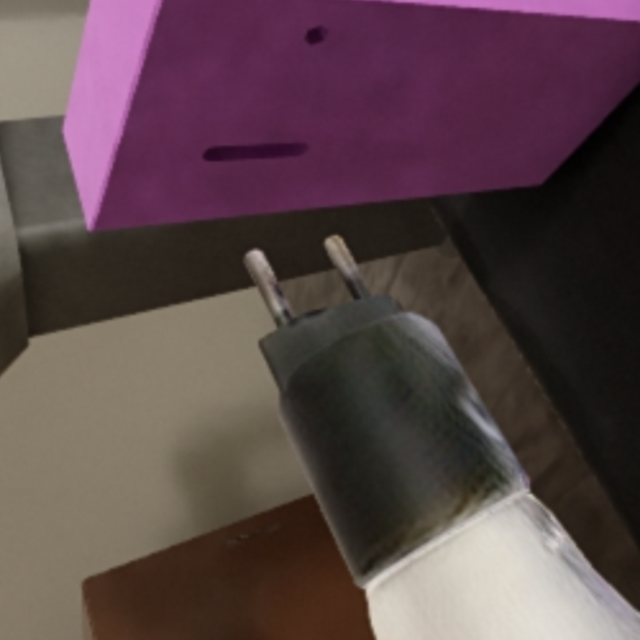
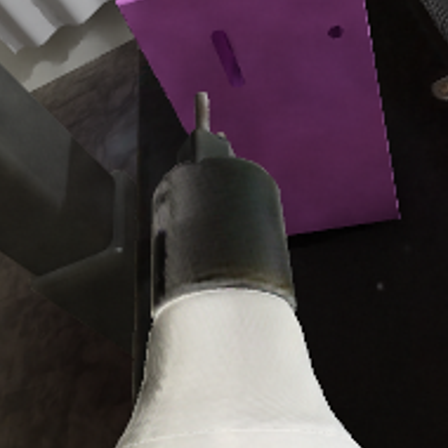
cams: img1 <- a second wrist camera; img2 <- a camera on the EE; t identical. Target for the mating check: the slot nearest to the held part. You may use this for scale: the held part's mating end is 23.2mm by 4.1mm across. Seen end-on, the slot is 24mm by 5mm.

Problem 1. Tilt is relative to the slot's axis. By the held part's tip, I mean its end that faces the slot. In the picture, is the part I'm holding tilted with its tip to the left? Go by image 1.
Yes

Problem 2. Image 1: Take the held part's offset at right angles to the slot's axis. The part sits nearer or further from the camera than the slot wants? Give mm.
Further, 7.2 mm.

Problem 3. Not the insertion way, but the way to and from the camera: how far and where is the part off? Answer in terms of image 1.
7.2 mm too far from the camera

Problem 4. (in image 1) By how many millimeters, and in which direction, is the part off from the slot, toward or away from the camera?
7.2 mm away from the camera
